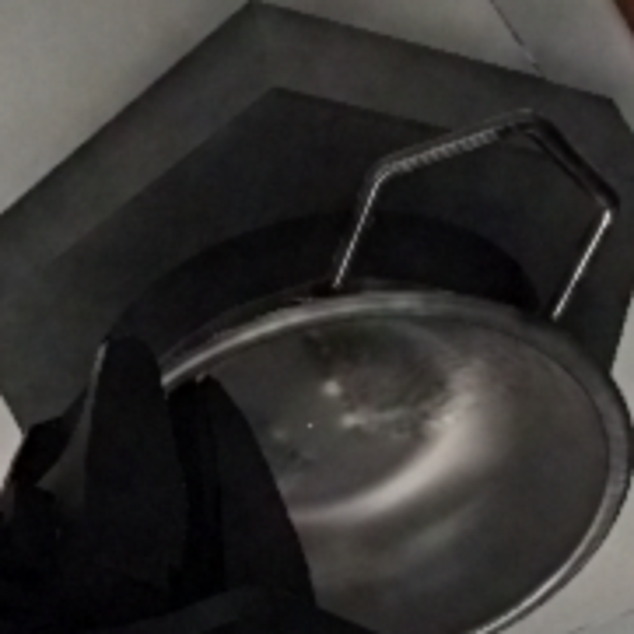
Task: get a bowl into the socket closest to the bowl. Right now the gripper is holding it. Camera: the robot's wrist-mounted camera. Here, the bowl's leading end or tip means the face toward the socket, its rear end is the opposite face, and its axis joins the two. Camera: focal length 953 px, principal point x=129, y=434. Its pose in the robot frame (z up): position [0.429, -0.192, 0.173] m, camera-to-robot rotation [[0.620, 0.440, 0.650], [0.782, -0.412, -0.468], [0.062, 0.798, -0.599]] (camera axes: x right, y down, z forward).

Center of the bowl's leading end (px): x=311, y=420
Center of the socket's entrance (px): x=311, y=385
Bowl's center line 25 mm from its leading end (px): x=338, y=513
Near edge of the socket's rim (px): x=275, y=222
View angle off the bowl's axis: 43.7 degrees
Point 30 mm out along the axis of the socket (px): x=341, y=515
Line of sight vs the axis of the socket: 52.0 degrees
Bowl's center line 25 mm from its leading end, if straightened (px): x=335, y=528
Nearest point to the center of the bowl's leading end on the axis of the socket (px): x=315, y=404
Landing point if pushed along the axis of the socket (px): x=307, y=402

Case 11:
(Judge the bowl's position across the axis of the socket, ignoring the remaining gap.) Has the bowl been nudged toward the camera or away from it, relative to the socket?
Away from it

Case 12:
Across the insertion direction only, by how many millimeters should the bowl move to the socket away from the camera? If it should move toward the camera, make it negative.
-5.0 mm

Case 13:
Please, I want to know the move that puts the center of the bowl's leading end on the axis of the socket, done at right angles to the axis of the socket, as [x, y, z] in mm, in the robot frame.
[-4.0, 3.3, 0.0]

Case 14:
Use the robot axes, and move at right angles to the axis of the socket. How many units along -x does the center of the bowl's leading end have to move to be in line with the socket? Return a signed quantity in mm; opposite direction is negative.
4.0

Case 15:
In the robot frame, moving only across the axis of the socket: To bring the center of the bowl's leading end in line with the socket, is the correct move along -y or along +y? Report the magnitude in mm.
+y, 3.3 mm

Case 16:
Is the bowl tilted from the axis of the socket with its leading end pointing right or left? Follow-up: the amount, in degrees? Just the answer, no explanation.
Left, 2.5 degrees

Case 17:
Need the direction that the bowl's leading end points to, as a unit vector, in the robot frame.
[0.15, -0.11, -0.98]

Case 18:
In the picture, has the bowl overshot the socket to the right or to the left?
It has overshot to the left.

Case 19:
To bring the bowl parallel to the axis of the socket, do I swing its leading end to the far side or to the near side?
Near side

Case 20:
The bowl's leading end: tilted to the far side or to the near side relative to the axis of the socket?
Far side
